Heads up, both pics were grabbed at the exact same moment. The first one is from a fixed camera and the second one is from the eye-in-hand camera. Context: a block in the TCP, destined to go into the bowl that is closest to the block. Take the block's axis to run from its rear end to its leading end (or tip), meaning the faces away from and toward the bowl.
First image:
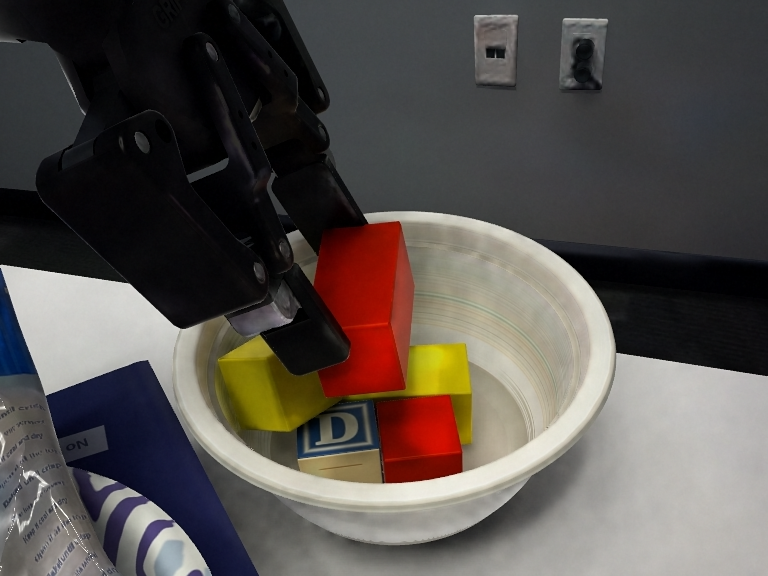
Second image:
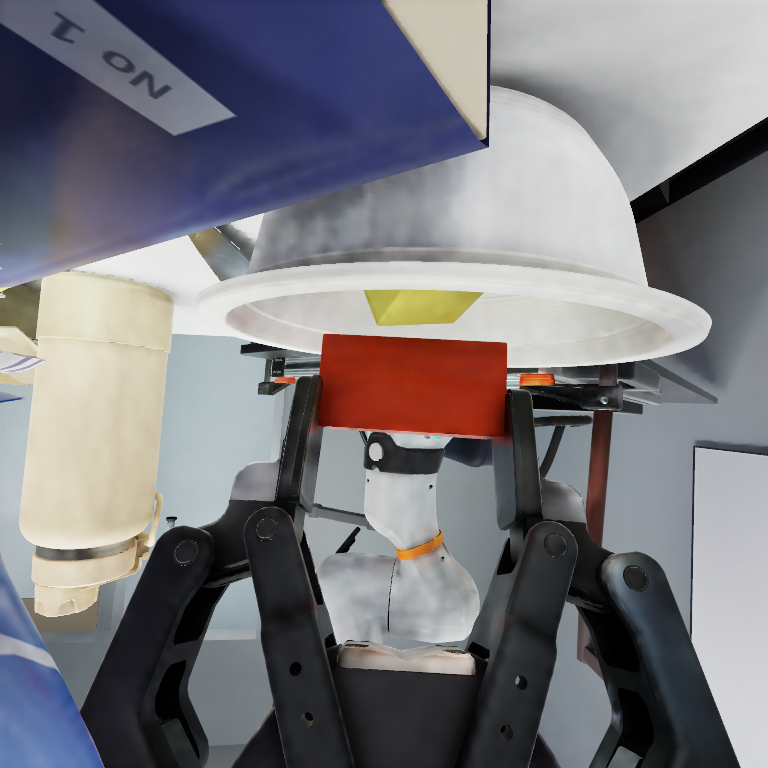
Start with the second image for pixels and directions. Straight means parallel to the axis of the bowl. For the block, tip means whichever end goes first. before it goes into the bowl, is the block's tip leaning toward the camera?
no
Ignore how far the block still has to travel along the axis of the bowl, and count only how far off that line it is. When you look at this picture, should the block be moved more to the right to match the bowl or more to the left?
right
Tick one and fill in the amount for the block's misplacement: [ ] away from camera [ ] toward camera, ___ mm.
Toward camera, 6.4 mm
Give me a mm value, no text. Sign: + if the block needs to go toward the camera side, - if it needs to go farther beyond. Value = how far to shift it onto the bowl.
-6.4
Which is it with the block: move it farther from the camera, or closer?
Move it farther from the camera, 6.4 mm.
